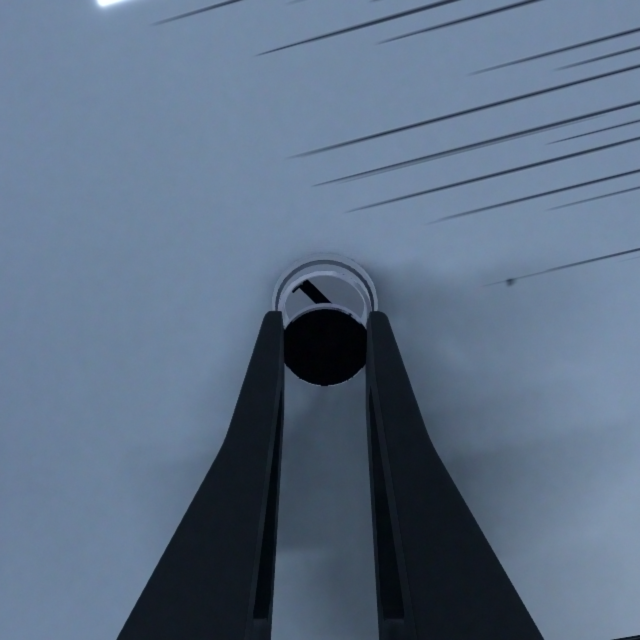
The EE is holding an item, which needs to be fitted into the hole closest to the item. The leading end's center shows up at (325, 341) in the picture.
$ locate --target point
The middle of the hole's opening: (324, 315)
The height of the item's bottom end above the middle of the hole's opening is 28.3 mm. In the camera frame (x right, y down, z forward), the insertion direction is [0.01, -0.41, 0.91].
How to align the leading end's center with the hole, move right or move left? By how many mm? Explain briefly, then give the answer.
Leading end at (325, 341), hole at (324, 315)
Gap along the axis ≈ 28.3 mm
Pushed straight in, it lands at (325, 295)
Its miss has a component of 0.8 px right
Scale that way ≈ 3.72 px/mm
Offset = 0.8 / 3.72 = 0.2 mm
Answer: 0.2 mm left

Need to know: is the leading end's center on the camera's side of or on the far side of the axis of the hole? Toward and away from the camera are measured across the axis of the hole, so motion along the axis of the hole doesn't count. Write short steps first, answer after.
Leading end at (325, 341), hole at (324, 315)
Gap along the axis ≈ 28.3 mm
Pushed straight in, it lands at (325, 295)
Its miss has a component of 19.9 px towards the camera
Scale that way ≈ 3.42 px/mm
Offset = 19.9 / 3.42 = 5.8 mm
Answer: Camera's side

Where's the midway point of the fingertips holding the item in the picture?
(325, 321)

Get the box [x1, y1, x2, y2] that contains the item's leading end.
[281, 301, 369, 380]

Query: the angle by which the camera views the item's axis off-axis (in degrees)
27

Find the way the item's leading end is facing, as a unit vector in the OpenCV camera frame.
[0.00, -0.42, 0.91]

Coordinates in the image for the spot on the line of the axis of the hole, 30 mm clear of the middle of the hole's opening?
(324, 368)
